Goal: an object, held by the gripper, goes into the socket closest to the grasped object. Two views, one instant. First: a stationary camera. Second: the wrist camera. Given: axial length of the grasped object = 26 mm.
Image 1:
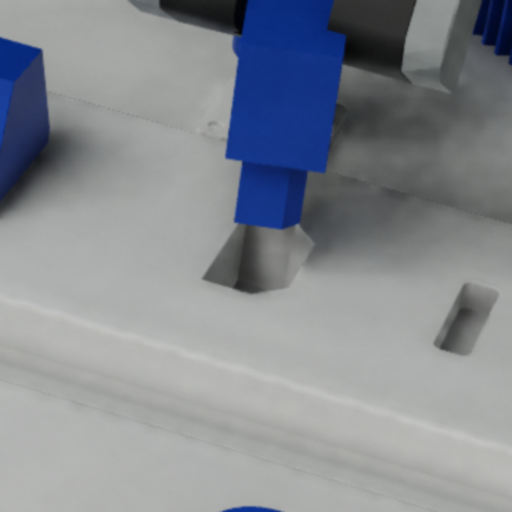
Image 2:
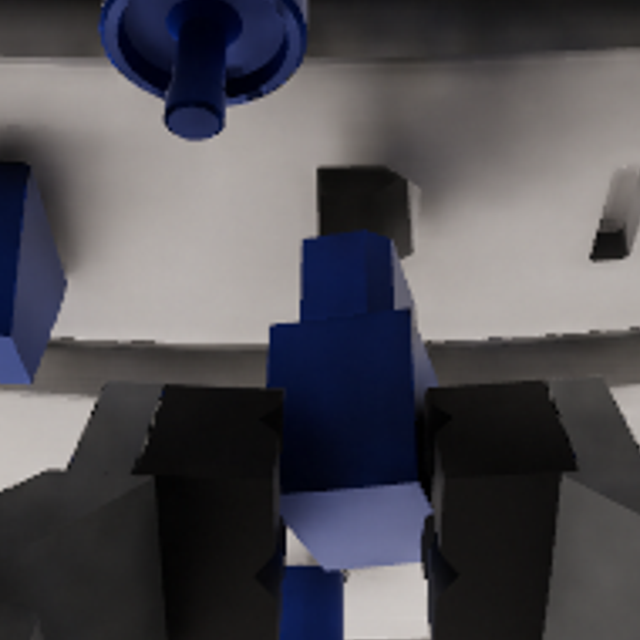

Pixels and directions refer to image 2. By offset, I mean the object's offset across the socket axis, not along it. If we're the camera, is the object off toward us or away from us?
toward us
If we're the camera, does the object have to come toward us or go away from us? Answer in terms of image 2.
away from us
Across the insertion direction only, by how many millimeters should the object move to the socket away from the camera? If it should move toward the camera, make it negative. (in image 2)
+2 mm
